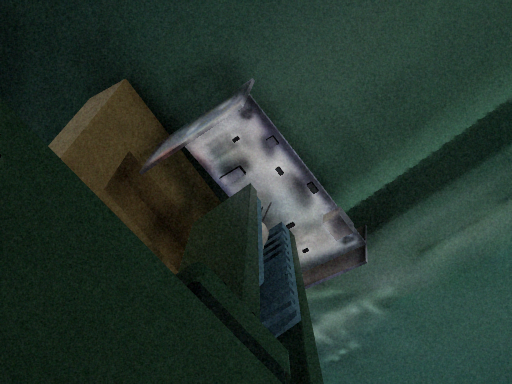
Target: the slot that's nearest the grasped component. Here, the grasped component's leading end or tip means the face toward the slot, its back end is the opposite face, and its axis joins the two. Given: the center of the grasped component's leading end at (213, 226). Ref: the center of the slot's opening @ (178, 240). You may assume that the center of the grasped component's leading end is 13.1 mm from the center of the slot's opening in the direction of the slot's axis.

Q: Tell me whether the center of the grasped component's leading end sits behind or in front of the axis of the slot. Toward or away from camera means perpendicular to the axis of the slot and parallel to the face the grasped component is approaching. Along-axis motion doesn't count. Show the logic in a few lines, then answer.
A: Leading end at (213, 226), slot at (178, 240)
Gap along the axis ≈ 13.1 mm
Pushed straight in, it lands at (185, 235)
Its miss has a component of 8.1 px away from the viewer
Scale that way ≈ 1.61 px/mm
Offset = 8.1 / 1.61 = 5.0 mm
Answer: behind
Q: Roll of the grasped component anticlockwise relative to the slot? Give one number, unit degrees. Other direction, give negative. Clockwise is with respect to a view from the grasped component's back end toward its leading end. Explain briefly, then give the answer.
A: Across its leading end, its midline runs from (149, 156) to (269, 287)
Matched to the slot, that would run from (147, 160) to (270, 283)
So it's rolled about 4° clockwise
Answer: -4
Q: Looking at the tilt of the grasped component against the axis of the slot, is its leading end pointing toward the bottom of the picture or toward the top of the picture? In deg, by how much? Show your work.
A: Leading end at (213, 226)
30 mm back along its center line: (278, 190)
If it were straight, that would be at (283, 202)
The difference has a component of 12.9 px toward the top of the picture
At about 2.94 px/mm, that's 12.9 / 2.94 = 4.4 mm
Its back end leans asin(4.4 / 30) = 8° that way, so its leading end points toward the bottom of the picture
Answer: 8° down
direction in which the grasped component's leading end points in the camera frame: [-0.78, 0.44, 0.45]
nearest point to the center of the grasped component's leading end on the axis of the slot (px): (206, 230)
